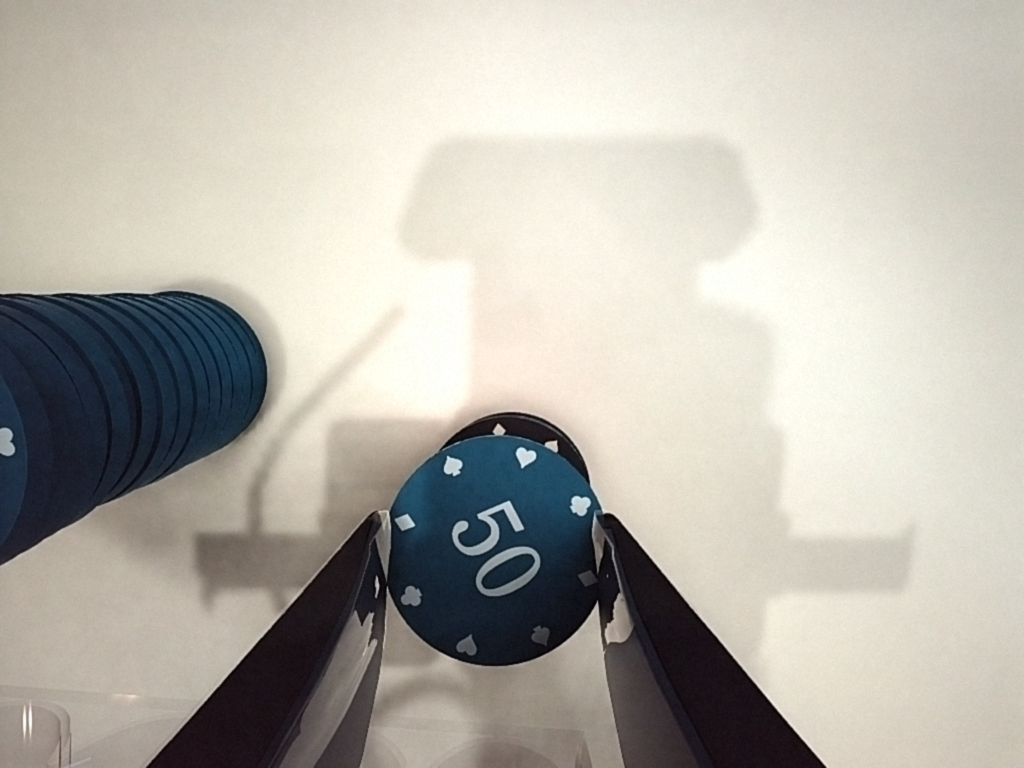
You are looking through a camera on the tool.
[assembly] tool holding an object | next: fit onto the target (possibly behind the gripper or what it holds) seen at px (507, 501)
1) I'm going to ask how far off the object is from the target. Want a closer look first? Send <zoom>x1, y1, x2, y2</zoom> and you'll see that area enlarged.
<zoom>300, 360, 660, 720</zoom>
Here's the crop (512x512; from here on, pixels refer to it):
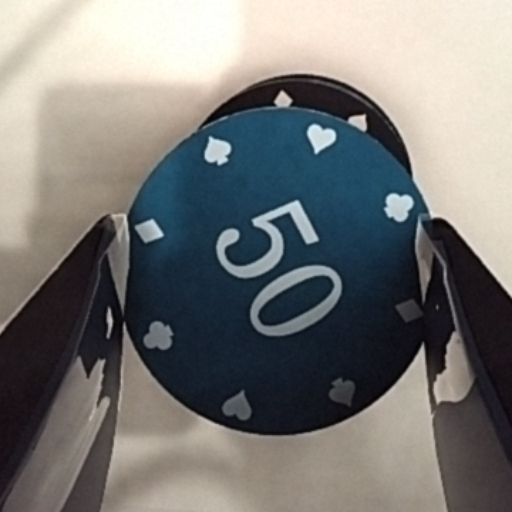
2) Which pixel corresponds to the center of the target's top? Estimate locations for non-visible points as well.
(294, 201)
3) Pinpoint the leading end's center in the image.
(280, 261)
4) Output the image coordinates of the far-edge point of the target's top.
(289, 319)
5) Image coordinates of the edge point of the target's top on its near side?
(300, 80)
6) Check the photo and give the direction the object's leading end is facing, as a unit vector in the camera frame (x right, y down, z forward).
[-0.03, 0.03, 1.00]
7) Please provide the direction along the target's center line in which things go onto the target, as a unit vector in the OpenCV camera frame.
[0.00, -0.07, 1.00]
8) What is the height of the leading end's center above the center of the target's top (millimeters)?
20.5
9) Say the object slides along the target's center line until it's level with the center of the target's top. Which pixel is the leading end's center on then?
(284, 202)
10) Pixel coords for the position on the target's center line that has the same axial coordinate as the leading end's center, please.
(293, 260)
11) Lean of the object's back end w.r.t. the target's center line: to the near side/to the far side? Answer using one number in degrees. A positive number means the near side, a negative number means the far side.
5.8
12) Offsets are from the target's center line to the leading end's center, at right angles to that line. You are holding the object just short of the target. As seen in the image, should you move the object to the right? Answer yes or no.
Yes
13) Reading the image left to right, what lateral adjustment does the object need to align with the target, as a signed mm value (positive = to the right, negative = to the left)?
+1.6 mm
